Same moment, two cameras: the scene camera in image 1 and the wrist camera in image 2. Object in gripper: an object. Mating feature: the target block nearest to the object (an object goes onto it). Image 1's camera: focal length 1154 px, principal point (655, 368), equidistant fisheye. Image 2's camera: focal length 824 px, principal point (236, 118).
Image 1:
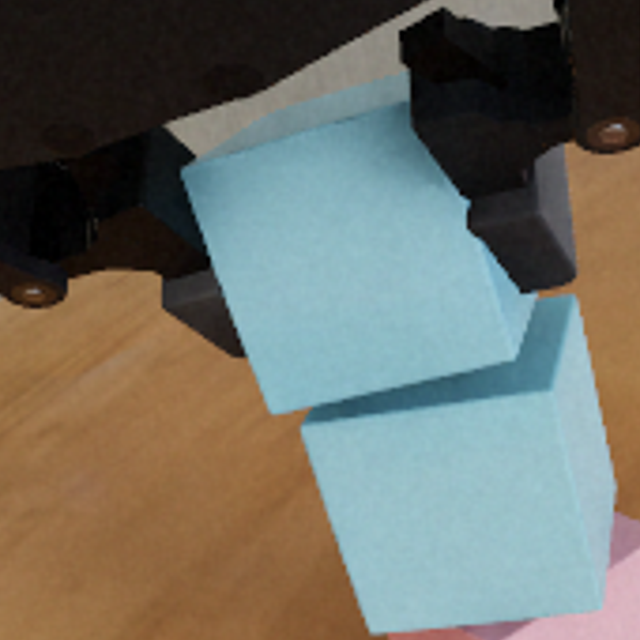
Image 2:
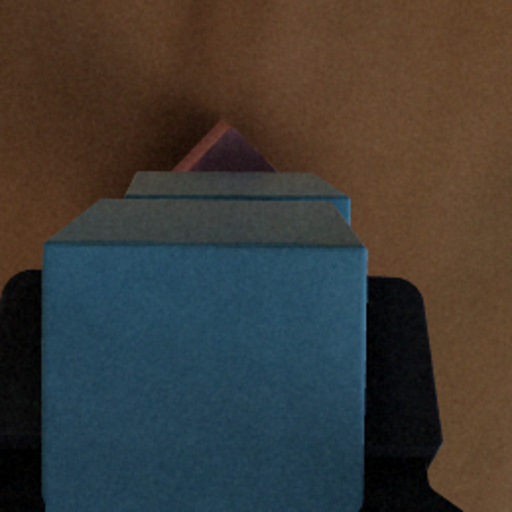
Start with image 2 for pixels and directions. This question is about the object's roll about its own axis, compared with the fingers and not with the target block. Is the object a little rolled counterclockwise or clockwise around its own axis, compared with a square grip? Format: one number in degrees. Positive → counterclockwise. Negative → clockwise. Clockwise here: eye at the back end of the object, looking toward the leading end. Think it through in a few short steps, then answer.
Across its leading end, its midline runs from (98, 313) to (331, 316)
Square in the fingers, that would run from (98, 312) to (331, 318)
So it's rolled about 1° counterclockwise
So: 1
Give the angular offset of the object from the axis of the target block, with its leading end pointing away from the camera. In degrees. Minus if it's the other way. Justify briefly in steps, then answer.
Leading end at (214, 315)
30 mm back along its center line: (202, 404)
If it were straight, that would be at (228, 404)
The difference has a component of 5.8 px toward the camera
At about 10.63 px/mm, that's 5.8 / 10.63 = 0.5 mm
Its back end leans asin(0.5 / 30) = 1° that way, so its leading end points away from the camera
So: 1
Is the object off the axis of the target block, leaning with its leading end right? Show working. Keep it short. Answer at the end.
Leading end at (214, 315)
30 mm back along its center line: (202, 404)
If it were straight, that would be at (228, 404)
The difference has a component of 25.5 px left
At about 10.88 px/mm, that's 25.5 / 10.88 = 2.3 mm
Its back end leans asin(2.3 / 30) = 4° that way, so its leading end points right
So: Yes
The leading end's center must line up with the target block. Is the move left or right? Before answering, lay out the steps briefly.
Leading end at (214, 315), target block at (237, 308)
Gap along the axis ≈ 2.6 mm
Pushed straight on, it lands at (213, 309)
Its miss has a component of 22.9 px left
Scale that way ≈ 7.6 px/mm
Offset = 22.9 / 7.6 = 3.0 mm
So: Right
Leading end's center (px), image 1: (416, 338)
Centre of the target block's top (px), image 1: (445, 353)
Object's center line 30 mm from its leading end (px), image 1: (339, 104)
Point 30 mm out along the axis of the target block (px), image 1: (388, 115)
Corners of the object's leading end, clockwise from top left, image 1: (338, 320), (547, 269), (518, 361), (269, 418)
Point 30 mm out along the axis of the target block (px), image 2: (259, 392)
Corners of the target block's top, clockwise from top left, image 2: (122, 194), (352, 194), (348, 420), (120, 423)
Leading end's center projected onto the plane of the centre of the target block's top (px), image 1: (421, 357)
